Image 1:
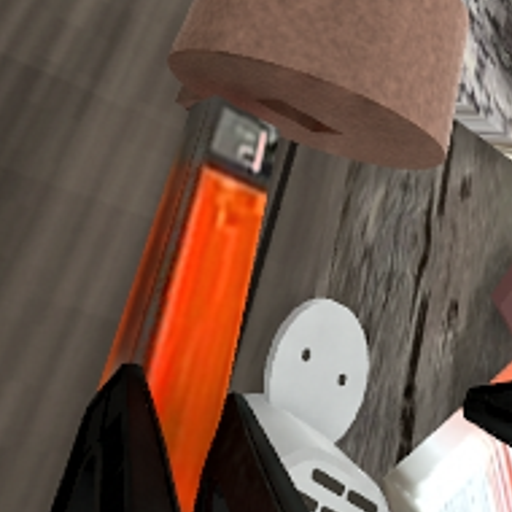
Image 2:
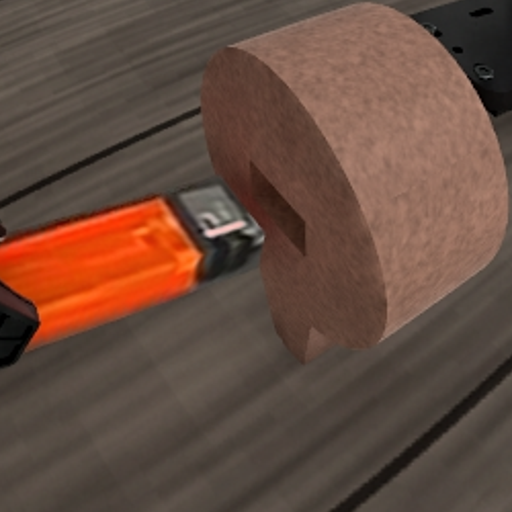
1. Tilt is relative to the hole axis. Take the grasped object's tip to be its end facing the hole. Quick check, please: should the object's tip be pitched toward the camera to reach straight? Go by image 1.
Yes
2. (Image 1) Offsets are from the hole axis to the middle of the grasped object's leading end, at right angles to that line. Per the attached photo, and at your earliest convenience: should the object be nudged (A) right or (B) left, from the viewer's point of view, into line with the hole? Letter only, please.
A
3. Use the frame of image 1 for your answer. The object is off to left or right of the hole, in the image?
Left
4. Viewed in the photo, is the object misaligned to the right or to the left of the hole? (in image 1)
Left
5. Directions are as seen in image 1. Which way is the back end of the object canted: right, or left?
It's canted right.
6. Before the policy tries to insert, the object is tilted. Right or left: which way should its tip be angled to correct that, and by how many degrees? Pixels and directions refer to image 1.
Right, 6 degrees
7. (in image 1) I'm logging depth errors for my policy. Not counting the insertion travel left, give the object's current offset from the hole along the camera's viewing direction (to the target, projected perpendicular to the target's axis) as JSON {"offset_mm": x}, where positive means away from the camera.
{"offset_mm": 5}
